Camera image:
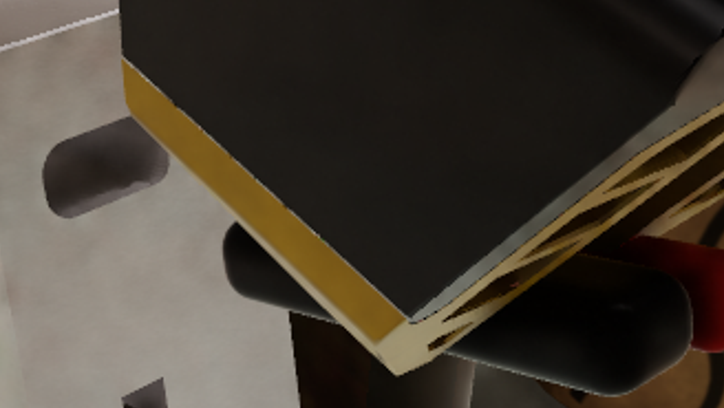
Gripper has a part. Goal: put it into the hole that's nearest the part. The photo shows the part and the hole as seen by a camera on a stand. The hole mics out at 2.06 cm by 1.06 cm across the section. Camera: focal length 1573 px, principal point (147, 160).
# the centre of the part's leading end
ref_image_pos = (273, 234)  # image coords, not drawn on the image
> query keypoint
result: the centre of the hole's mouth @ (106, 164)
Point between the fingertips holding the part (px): (412, 307)
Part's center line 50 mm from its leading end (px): (648, 318)
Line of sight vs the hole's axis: 39°
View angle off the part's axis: 45°
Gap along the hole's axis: 31.7 mm
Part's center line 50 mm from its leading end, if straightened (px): (643, 341)
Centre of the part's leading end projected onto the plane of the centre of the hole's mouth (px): (108, 187)

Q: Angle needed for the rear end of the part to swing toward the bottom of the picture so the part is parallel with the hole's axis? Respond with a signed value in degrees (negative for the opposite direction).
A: +3

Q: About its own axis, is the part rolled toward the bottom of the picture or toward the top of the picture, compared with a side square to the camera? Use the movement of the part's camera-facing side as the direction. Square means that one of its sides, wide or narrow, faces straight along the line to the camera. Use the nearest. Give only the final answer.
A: Down

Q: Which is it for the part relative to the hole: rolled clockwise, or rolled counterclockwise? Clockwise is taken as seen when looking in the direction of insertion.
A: Clockwise

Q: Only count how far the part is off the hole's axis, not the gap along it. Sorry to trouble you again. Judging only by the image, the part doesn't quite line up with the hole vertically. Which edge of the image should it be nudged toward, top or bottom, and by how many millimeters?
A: Top, 2.9 mm

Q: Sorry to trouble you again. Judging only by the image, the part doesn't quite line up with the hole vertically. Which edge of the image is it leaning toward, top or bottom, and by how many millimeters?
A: Bottom, 2.9 mm

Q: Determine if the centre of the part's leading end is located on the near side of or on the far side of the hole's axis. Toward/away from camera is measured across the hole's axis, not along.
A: Far side

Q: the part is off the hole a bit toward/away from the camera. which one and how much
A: away, 1.3 mm
